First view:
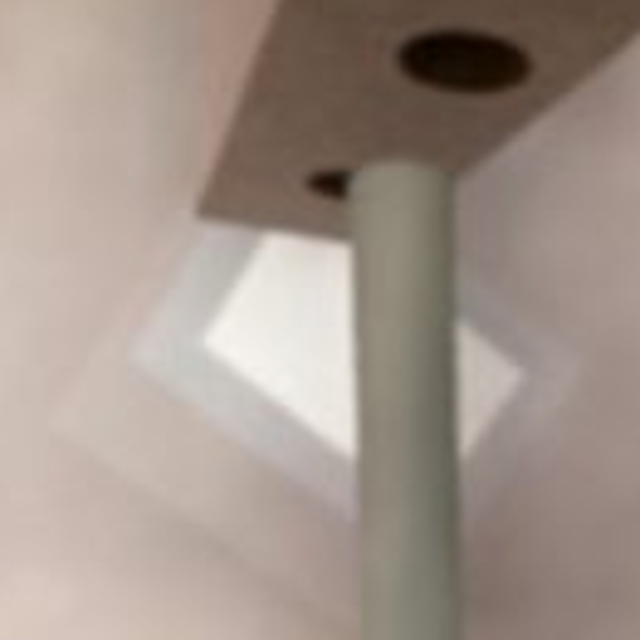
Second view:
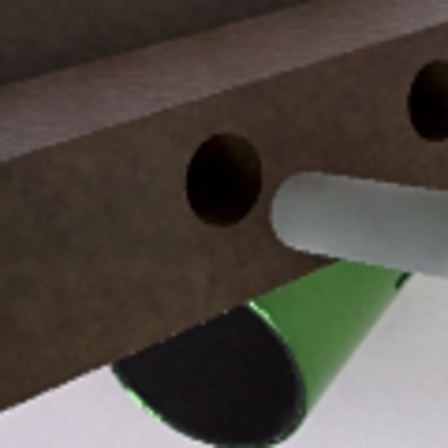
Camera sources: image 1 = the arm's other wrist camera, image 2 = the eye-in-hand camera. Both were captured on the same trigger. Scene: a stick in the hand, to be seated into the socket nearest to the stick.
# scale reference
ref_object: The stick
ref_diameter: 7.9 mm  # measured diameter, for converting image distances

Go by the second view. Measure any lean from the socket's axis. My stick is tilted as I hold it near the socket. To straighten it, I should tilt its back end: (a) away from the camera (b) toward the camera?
a
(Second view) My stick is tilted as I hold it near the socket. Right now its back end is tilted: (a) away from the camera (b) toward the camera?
b
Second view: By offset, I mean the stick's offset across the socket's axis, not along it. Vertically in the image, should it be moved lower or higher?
Higher
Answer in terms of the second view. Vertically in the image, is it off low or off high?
Low
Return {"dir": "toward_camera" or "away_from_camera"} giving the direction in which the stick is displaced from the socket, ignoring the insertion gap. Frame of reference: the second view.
{"dir": "away_from_camera"}
